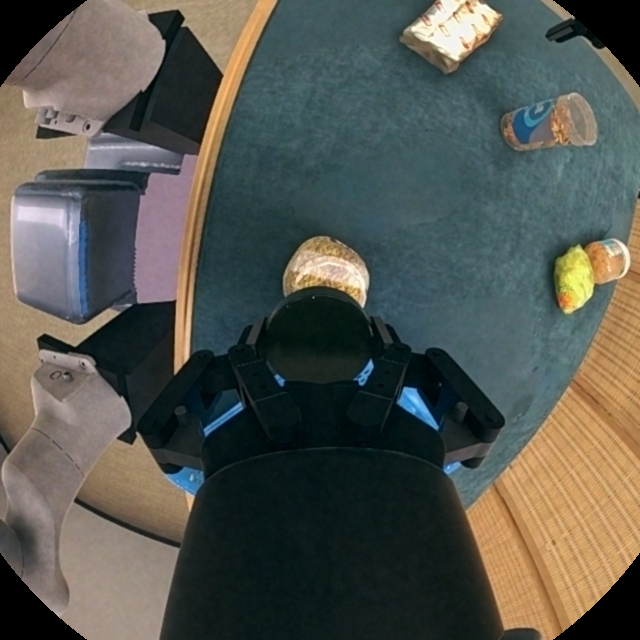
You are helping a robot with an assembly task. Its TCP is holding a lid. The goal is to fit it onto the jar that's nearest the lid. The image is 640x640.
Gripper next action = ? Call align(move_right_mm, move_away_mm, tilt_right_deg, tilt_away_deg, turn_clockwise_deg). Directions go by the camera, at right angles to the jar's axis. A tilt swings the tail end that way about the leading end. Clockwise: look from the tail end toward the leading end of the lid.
align(10.5, -6.8, 1, 0, 0)
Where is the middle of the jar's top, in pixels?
(329, 298)
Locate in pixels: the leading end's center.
(318, 334)
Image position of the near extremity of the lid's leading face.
(311, 285)
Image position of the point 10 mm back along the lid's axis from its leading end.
(319, 341)
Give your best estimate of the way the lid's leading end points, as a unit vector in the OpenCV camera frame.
[-0.02, -0.41, 0.91]
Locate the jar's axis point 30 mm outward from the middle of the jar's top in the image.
(332, 313)
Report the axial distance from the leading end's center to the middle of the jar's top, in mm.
43.9
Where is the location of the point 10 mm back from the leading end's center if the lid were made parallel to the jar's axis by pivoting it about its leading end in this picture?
(319, 341)
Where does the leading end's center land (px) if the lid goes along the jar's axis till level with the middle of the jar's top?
(316, 308)
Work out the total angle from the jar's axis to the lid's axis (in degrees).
1
